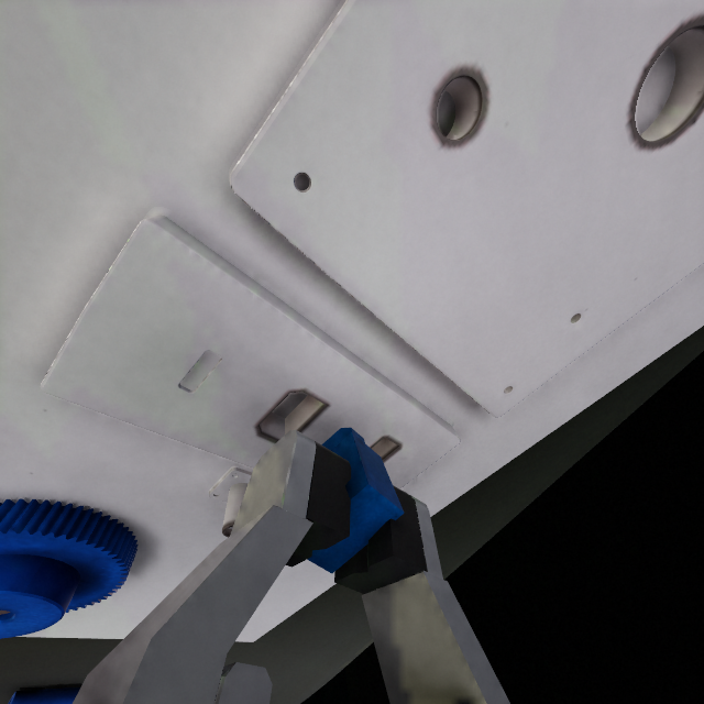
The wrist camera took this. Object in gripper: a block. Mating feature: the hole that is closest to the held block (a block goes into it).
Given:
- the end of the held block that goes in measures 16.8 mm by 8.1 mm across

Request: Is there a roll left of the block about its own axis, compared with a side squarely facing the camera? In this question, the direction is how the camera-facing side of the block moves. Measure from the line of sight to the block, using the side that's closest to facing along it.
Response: Yes

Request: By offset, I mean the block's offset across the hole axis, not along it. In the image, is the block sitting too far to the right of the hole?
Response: Yes

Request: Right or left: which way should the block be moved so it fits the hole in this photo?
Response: left

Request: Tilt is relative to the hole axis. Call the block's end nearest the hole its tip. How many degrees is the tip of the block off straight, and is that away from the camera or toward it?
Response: 13°, away from the camera

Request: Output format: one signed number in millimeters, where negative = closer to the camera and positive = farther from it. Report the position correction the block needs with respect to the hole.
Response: -4.6

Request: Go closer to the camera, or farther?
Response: Closer.

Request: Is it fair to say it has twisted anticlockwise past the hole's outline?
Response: No

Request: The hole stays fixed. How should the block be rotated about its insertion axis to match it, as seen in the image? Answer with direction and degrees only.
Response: counterclockwise 7 degrees
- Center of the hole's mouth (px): (289, 418)
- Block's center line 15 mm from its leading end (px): (341, 489)
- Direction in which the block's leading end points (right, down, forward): [-0.19, -0.33, 0.93]
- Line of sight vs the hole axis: 44°

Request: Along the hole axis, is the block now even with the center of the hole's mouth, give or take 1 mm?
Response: No
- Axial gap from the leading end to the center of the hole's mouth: 1.05 cm
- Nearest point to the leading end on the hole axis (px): (290, 445)
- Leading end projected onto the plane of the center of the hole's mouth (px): (328, 423)
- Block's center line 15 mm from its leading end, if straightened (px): (342, 499)
